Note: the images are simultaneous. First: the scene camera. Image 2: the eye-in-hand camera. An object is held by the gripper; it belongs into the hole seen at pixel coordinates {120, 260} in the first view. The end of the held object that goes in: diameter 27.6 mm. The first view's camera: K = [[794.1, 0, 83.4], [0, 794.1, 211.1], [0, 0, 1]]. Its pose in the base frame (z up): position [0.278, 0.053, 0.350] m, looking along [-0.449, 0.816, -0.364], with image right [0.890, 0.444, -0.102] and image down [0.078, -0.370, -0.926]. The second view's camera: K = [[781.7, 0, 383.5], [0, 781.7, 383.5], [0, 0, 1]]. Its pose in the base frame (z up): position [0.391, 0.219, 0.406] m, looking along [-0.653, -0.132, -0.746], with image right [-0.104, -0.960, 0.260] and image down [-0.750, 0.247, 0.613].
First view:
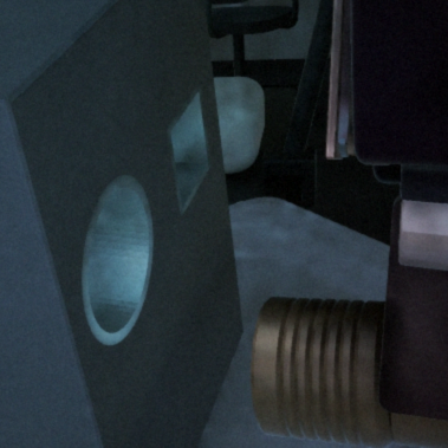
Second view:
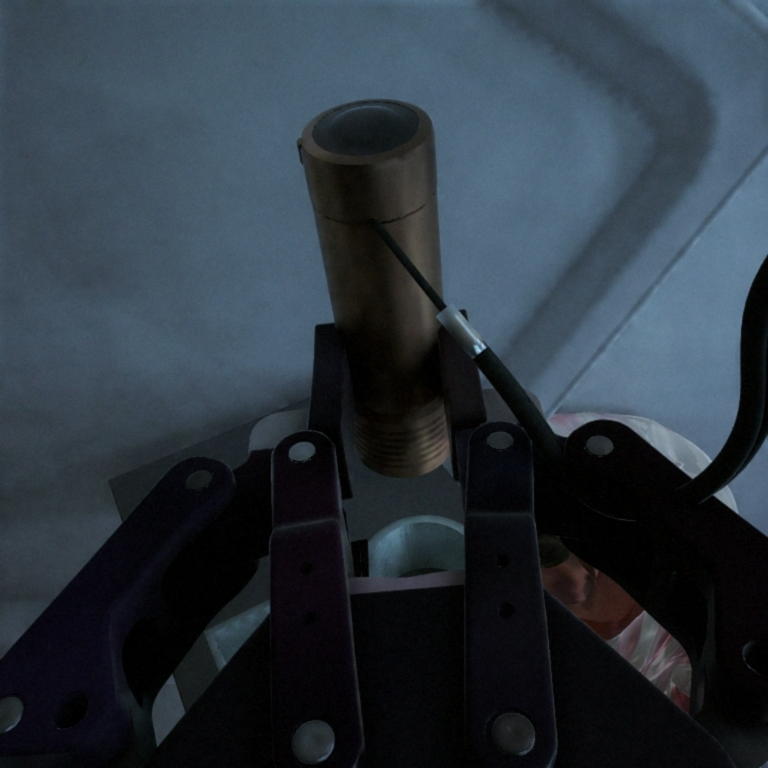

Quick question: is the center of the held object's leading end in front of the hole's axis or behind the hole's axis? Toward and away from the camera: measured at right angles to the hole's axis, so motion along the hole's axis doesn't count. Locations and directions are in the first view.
Behind
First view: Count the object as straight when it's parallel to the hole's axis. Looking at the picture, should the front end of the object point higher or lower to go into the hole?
higher
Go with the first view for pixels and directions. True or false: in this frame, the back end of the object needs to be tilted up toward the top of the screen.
False
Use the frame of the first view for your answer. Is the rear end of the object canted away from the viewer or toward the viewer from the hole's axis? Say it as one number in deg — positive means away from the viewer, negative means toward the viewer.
-2
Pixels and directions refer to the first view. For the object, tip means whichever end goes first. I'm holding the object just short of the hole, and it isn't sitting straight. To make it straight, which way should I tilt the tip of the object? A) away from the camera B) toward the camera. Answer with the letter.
B
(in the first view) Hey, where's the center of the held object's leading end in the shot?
(268, 364)
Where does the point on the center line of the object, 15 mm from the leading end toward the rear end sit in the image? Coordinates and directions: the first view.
(345, 370)
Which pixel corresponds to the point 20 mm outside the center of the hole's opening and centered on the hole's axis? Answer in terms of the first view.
(209, 270)
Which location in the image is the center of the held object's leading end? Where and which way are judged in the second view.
(404, 438)
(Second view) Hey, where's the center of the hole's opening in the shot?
(423, 566)
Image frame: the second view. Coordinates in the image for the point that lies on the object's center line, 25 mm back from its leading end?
(396, 374)
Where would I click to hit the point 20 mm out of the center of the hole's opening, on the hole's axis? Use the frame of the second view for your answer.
(417, 521)
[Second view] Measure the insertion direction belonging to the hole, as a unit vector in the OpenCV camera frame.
[0.10, 0.75, 0.65]
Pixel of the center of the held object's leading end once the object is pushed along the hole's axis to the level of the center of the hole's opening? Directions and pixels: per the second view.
(414, 515)
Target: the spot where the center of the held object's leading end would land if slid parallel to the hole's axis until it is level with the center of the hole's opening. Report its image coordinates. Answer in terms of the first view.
(122, 340)
